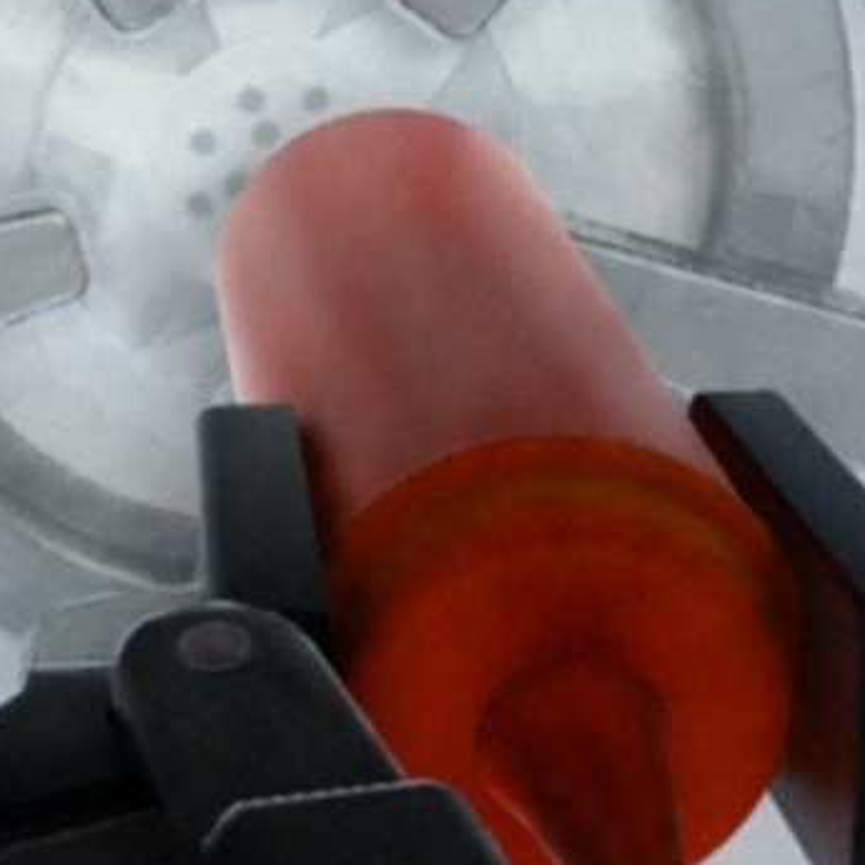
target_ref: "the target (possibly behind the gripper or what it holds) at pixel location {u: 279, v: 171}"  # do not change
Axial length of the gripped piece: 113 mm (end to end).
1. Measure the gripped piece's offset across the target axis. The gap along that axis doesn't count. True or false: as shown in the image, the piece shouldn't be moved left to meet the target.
False
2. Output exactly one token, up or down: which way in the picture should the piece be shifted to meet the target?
up
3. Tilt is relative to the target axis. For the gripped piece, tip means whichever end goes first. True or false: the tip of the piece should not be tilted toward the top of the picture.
True
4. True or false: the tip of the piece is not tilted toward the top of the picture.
False
